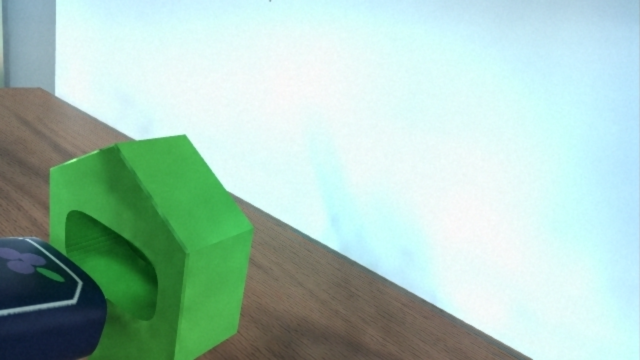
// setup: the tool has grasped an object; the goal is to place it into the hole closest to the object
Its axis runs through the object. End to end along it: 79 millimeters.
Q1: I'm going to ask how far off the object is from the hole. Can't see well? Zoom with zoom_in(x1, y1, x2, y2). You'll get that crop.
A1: zoom_in(0, 130, 230, 360)
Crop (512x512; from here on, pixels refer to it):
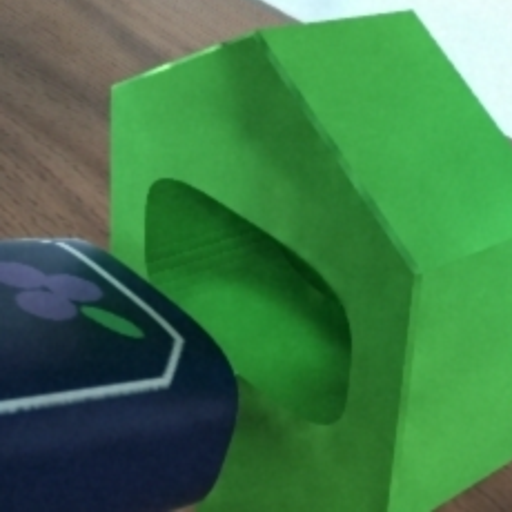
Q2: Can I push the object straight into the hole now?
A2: No. Swing the object's back end 12° down in the image and 9° away from the camera, pivoting on its leading end. Move the object 3.2 mm up in the image and 6.3 mm toward the camera. Then guide it straight in.
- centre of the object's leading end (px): (129, 364)
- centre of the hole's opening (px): (239, 296)
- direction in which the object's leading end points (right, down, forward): [0.49, 0.08, 0.87]
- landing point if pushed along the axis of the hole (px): (222, 329)
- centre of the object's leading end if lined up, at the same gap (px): (145, 329)
